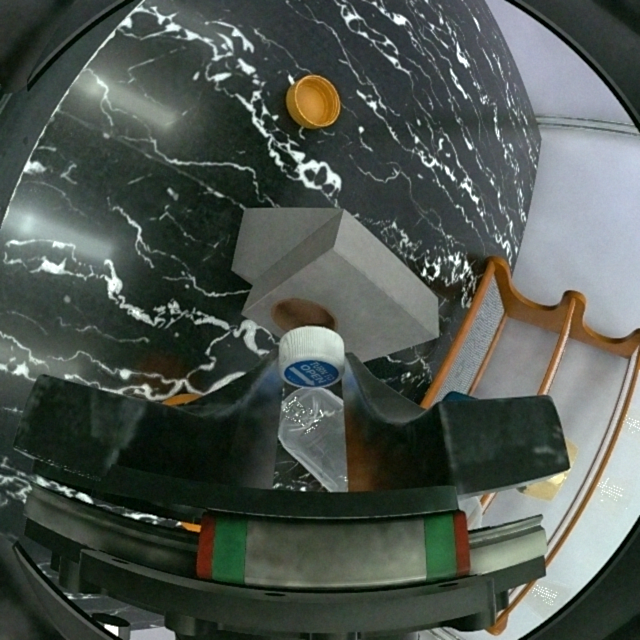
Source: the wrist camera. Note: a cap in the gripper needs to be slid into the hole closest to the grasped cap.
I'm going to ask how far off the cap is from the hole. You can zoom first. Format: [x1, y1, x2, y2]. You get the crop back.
[240, 260, 410, 430]
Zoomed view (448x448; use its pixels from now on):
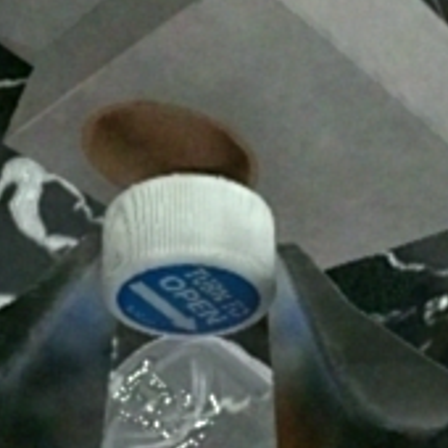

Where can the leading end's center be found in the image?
[188, 225]

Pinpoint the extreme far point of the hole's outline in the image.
[159, 200]

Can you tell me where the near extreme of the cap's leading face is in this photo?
[201, 173]

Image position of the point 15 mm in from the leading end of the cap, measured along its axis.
[188, 298]

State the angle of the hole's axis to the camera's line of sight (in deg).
57°

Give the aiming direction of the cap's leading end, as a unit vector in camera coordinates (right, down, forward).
[-0.01, -0.77, 0.63]

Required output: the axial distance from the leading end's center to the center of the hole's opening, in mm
11.8 mm

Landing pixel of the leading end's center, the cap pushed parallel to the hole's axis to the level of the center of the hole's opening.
[202, 171]

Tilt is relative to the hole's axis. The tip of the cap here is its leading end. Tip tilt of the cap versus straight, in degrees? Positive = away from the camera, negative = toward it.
+7°

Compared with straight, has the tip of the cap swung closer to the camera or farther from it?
farther

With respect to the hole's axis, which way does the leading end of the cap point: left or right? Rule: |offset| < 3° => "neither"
left
